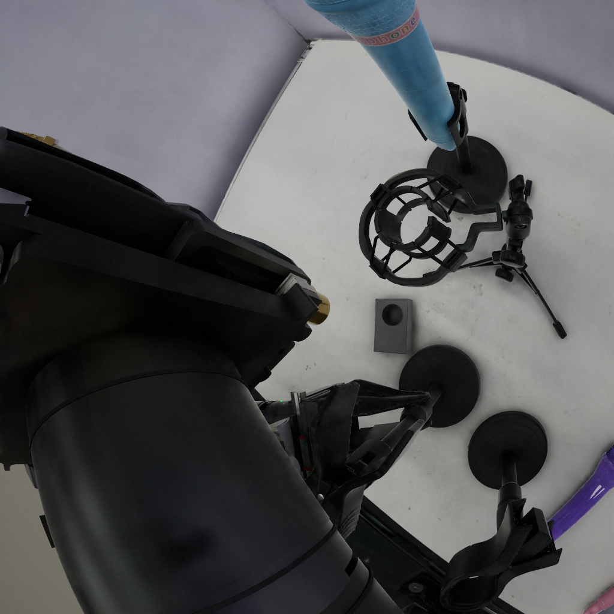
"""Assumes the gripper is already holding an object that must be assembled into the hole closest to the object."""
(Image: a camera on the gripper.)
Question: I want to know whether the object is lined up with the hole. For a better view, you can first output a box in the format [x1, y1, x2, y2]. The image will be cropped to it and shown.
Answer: [280, 200, 460, 380]
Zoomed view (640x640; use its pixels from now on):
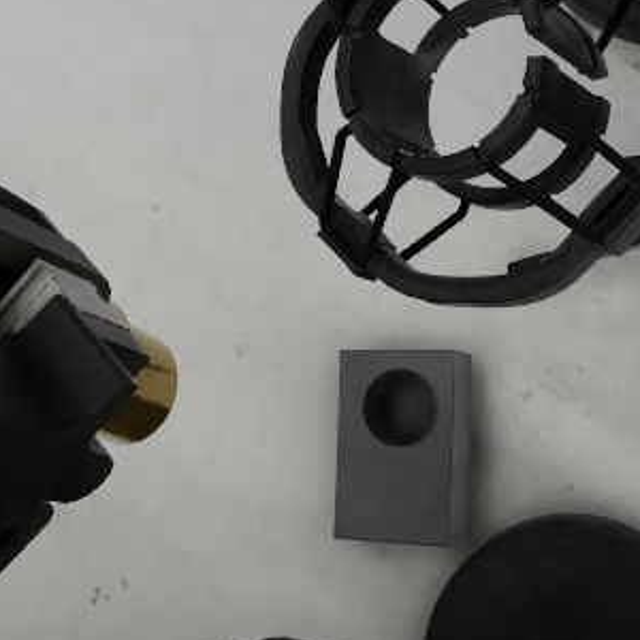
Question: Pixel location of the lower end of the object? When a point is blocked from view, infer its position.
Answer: (132, 389)
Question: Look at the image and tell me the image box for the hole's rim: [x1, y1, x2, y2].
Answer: [363, 368, 436, 447]
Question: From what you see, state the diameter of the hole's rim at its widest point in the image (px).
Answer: 78 px
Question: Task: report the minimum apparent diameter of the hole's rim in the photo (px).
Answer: 73 px
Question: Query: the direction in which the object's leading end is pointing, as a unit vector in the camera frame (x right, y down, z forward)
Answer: [0.61, 0.25, 0.75]
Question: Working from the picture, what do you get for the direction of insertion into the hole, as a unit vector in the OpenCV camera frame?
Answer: [0.56, 0.04, 0.83]
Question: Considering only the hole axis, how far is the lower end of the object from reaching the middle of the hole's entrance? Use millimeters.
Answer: Can't tell exactly at this size: probably 148 to 189 mm. A closer look would help.
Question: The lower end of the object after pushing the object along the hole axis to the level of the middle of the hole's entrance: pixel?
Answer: (396, 404)
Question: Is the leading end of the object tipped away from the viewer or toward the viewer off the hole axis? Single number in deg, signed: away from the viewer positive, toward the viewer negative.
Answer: -6
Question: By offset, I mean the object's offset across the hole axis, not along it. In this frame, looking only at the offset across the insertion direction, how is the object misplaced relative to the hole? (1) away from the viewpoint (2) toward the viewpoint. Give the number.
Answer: 1
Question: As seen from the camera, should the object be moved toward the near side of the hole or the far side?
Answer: near
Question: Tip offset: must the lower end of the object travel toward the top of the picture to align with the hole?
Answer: no
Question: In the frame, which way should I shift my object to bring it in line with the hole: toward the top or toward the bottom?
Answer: bottom
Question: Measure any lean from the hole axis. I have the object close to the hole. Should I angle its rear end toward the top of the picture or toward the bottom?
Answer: Bottom
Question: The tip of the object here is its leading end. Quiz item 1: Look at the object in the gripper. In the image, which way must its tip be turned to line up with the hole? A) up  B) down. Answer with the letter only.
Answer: A
